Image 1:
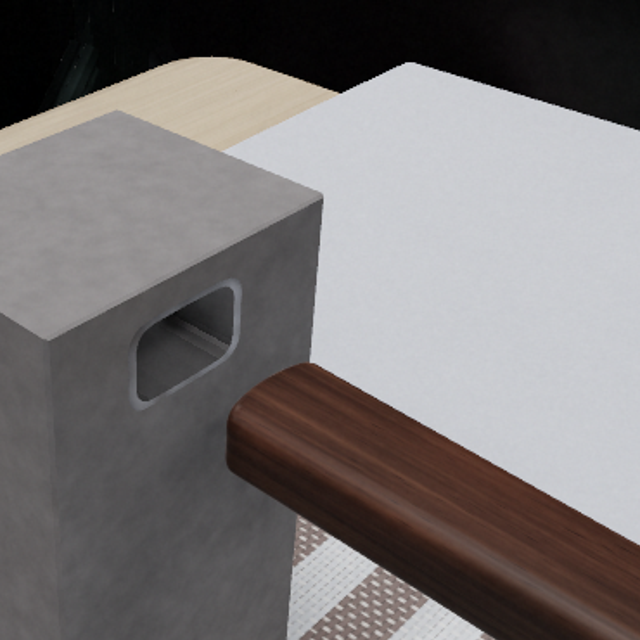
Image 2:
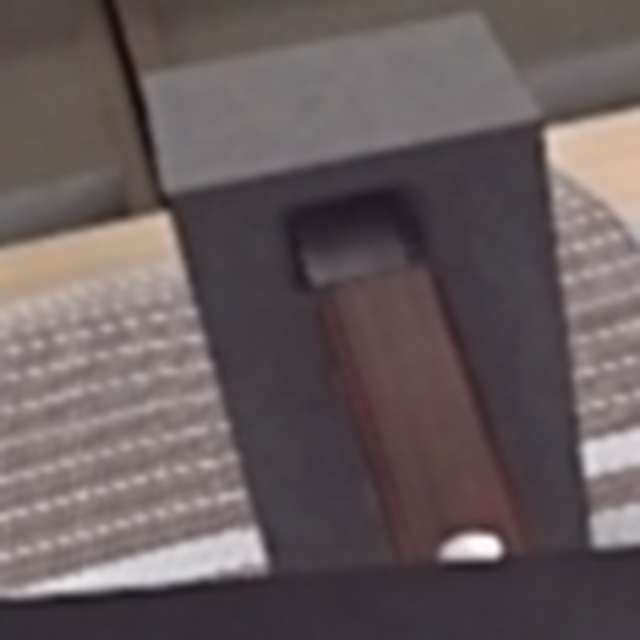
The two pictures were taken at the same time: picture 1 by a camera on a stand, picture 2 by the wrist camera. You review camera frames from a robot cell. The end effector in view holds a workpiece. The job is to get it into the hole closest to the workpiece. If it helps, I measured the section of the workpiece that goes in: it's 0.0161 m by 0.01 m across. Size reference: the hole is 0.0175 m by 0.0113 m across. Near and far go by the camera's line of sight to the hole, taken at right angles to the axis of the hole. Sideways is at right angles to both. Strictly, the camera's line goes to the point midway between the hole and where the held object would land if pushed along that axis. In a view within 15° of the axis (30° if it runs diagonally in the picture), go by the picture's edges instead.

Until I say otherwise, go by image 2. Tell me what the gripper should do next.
Shift the workpiece 4.1 mm closer to the camera. Then slide it straight in.

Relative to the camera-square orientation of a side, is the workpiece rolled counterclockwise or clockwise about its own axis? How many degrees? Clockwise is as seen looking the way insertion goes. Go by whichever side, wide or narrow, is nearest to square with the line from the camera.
clockwise, 6.0 deg
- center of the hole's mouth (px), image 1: (186, 343)
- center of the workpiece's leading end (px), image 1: (258, 408)
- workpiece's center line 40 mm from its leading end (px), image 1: (562, 590)
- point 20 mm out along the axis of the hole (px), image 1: (313, 413)
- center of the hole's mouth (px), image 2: (356, 237)
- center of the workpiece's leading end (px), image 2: (380, 305)
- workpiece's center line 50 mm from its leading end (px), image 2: (456, 530)
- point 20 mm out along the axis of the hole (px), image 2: (381, 308)
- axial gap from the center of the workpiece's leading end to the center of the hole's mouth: 11.6 mm
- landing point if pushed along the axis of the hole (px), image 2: (365, 264)
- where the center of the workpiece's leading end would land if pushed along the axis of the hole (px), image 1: (189, 367)

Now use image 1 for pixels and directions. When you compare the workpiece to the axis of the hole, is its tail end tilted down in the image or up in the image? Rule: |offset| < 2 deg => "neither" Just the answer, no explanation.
neither
